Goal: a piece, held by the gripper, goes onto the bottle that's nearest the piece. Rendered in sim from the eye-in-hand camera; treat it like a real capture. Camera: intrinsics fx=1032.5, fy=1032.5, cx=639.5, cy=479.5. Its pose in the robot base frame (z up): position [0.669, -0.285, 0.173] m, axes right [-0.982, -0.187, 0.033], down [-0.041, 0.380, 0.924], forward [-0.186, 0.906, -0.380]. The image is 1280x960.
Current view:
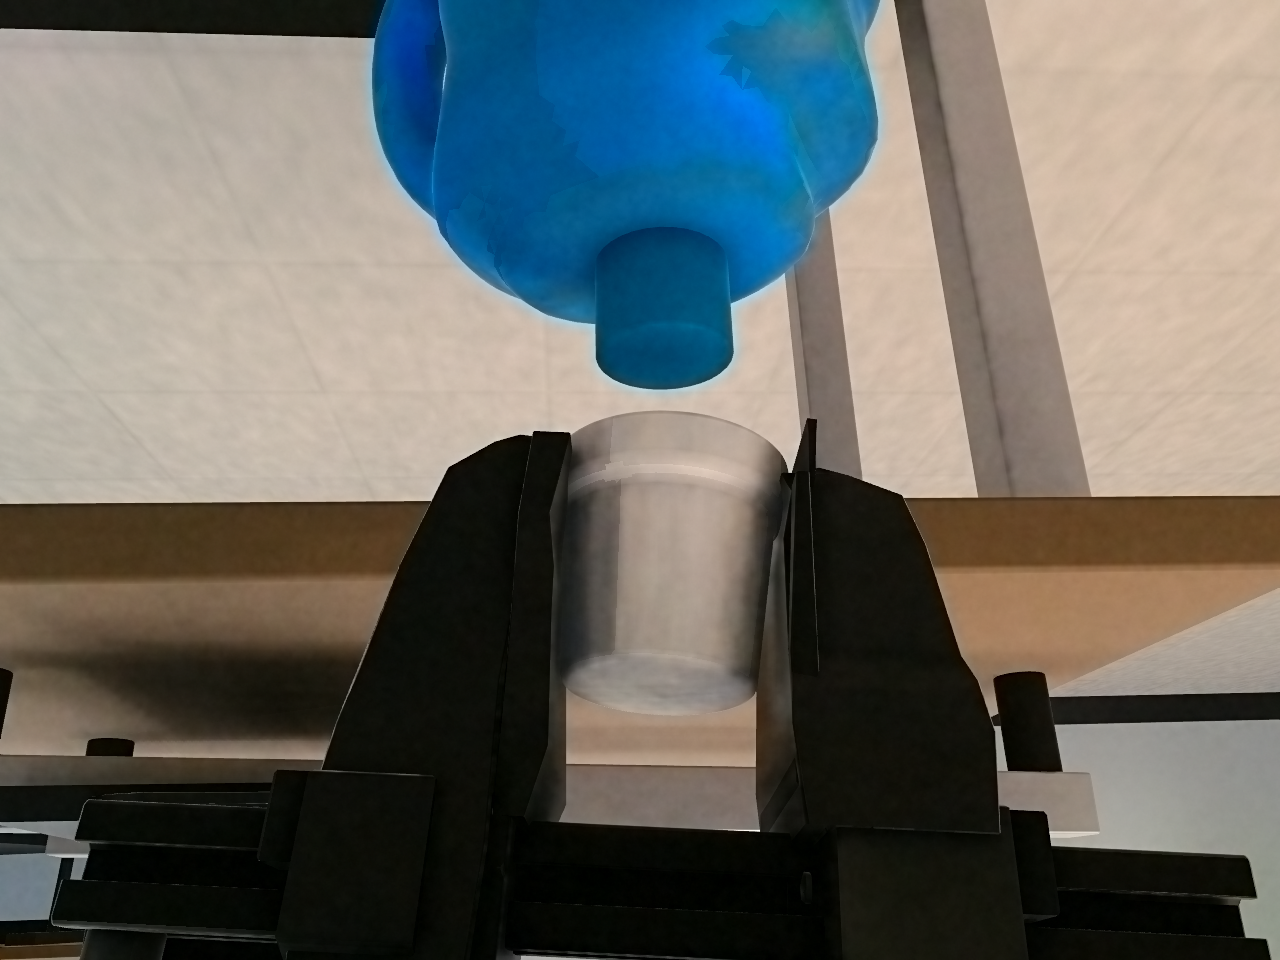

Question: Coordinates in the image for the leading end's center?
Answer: (670, 470)

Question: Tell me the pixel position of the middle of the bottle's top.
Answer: (664, 360)

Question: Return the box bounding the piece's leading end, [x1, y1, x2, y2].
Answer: [554, 407, 788, 521]

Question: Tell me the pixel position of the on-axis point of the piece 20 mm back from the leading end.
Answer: (660, 649)

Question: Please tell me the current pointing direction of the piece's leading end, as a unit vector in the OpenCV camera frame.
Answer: [0.07, -0.88, 0.47]

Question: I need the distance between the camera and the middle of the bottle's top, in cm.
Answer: 11.6 cm

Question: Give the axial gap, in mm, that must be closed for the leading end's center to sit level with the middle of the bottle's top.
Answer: 13.3 mm

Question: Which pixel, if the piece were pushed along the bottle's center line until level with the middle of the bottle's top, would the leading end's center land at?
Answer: (665, 360)

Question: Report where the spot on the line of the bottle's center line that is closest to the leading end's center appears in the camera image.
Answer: (670, 470)

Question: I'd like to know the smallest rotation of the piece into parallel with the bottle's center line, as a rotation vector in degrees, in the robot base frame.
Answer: [-5, -7, 0]

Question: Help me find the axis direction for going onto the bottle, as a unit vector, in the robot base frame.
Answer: [0.00, 0.00, -1.00]

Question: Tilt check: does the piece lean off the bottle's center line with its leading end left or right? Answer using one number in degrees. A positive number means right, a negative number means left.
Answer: 5.3

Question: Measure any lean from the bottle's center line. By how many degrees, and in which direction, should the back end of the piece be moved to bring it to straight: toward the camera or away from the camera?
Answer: 6.3°, away from the camera

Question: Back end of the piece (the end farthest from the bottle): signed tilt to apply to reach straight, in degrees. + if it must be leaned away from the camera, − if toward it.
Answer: 6.3°
